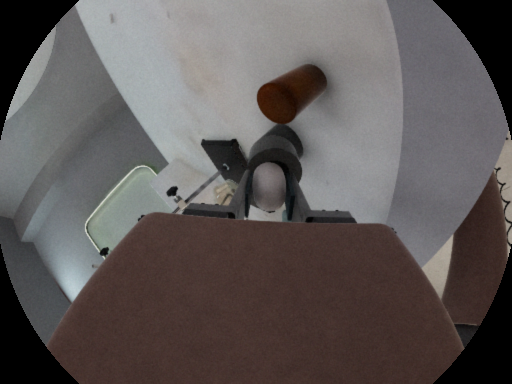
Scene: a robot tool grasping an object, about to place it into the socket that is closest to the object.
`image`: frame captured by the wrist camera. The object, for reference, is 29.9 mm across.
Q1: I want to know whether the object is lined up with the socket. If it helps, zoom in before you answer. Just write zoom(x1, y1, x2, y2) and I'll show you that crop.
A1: zoom(200, 140, 300, 240)
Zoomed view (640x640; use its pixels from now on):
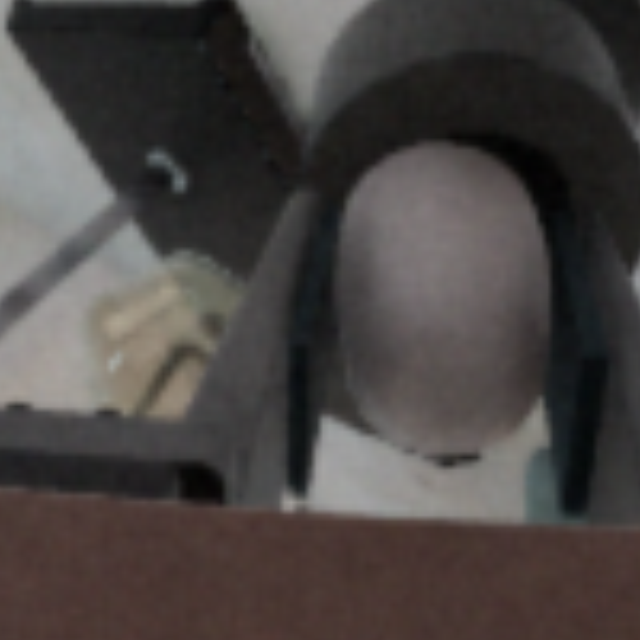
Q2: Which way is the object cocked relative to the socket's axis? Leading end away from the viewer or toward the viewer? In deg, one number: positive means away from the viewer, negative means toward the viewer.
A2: 8
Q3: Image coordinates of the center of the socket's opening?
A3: [475, 220]
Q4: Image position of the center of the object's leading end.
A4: [439, 233]
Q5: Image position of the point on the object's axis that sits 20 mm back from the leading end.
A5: [443, 295]
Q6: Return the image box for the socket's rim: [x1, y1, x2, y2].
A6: [375, 131, 575, 302]
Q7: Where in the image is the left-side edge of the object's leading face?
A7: [342, 239]
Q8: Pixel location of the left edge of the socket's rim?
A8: [375, 226]
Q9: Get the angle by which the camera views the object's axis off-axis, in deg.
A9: 25
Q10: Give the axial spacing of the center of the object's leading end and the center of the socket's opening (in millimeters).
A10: 4.3
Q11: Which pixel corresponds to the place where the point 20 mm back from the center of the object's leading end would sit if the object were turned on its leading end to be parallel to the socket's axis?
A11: [441, 312]
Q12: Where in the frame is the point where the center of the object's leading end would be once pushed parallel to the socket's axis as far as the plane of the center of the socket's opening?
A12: [439, 218]
